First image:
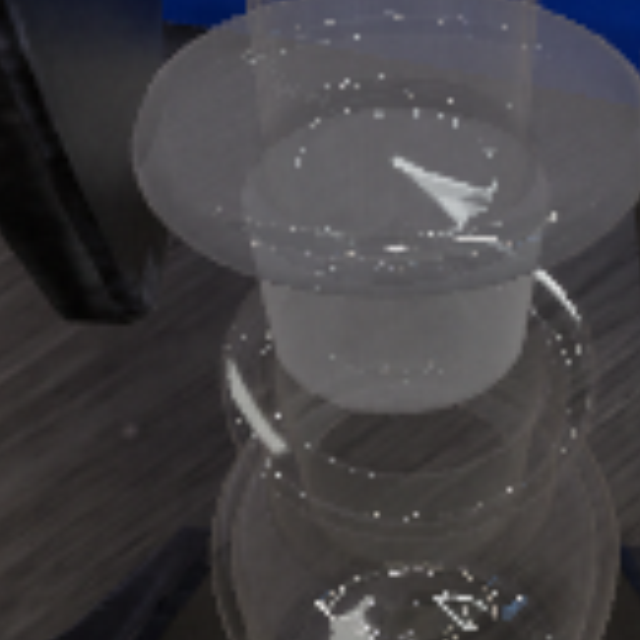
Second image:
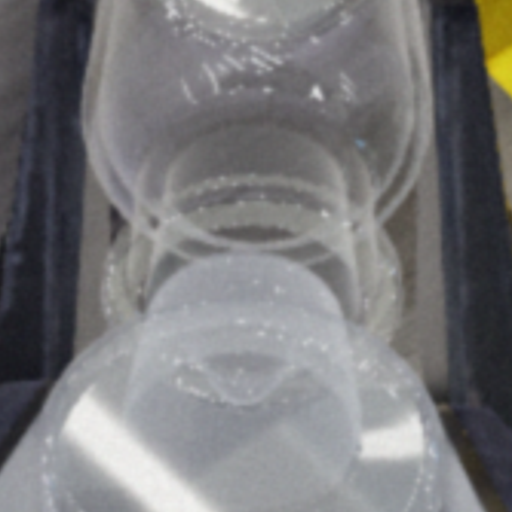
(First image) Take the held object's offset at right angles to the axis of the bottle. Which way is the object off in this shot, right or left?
It's off to the left.
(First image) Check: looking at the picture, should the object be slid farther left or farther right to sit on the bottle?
Farther right
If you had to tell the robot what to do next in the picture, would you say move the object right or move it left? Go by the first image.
I'd say move it right.
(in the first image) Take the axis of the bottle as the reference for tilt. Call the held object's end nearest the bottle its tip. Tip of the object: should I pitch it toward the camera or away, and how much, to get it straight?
Away, 9°
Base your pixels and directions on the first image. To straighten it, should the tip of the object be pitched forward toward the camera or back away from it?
The tip should be pitched back away from the camera.
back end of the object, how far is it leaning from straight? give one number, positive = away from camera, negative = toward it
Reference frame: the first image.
+9°
